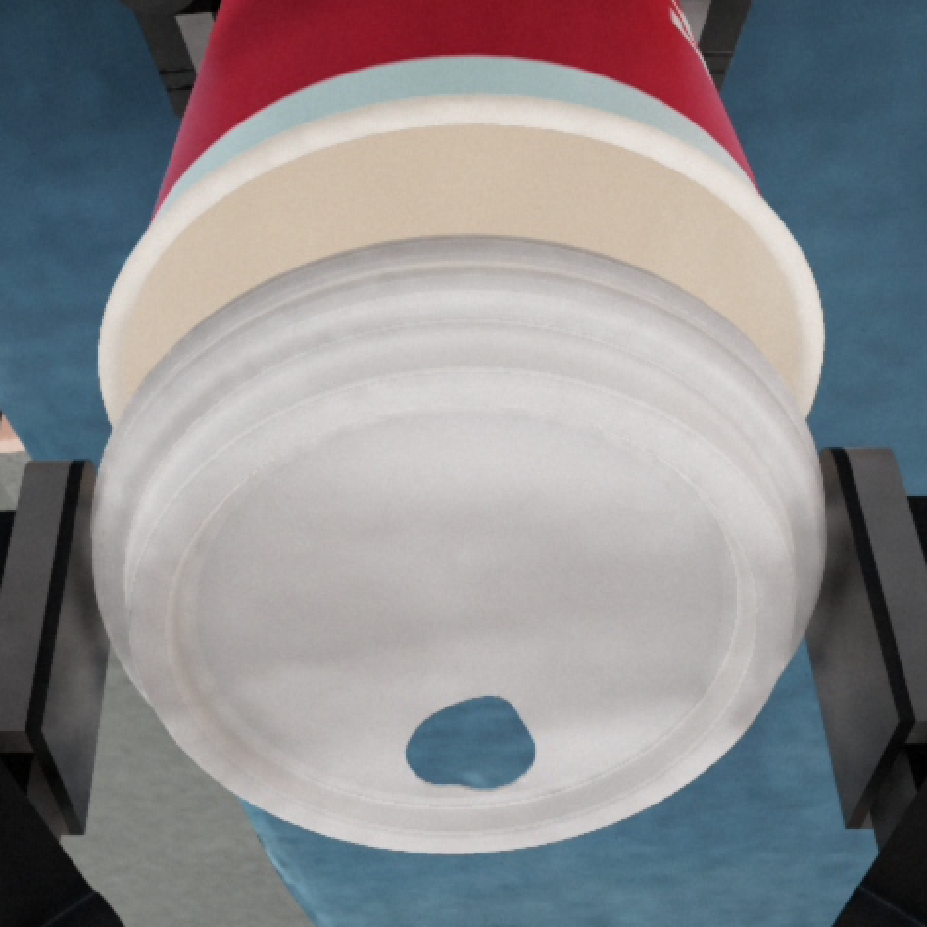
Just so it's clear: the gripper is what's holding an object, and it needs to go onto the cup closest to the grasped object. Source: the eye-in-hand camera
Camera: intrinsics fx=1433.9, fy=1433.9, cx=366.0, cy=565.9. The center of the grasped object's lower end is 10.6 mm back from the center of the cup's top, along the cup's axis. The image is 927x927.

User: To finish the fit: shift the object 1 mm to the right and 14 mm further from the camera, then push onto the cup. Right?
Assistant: Not yet. That move goes the wrong way. Swing the object's rear end 13 degrees further from the camera, pivoting on its leading end. Move the object 1 mm to the right and 14 mm nearer to the camera. Then push it straight on.
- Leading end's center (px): [454, 560]
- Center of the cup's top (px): [457, 407]
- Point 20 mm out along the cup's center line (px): [463, 552]
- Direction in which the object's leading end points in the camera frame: [0.01, -0.65, 0.76]
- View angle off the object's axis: 41 degrees
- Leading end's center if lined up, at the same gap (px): [460, 481]
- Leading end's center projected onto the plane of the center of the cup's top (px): [451, 488]
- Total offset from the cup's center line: 14 mm
